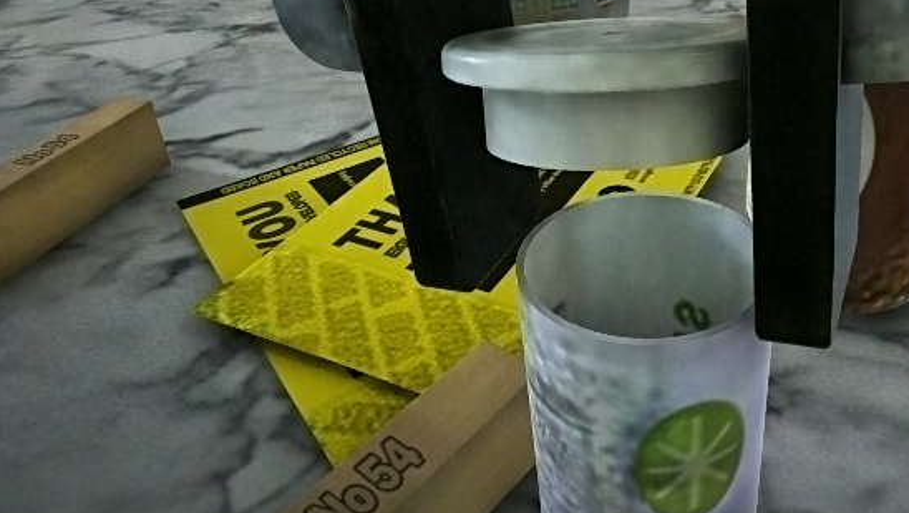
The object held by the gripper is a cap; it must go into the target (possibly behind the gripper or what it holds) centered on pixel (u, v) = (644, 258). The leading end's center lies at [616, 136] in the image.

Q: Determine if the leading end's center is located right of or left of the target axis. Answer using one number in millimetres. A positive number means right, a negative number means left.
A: -2.9
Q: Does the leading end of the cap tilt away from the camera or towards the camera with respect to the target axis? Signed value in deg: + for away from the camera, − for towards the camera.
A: -15
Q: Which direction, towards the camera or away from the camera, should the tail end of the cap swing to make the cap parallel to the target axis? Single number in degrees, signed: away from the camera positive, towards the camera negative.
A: -15
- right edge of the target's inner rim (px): [769, 257]
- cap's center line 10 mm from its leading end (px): [613, 41]
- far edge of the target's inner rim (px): [642, 194]
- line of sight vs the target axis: 54°
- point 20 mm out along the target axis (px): [643, 99]
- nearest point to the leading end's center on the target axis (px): [644, 135]
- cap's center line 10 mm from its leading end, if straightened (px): [614, 47]
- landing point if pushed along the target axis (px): [619, 260]
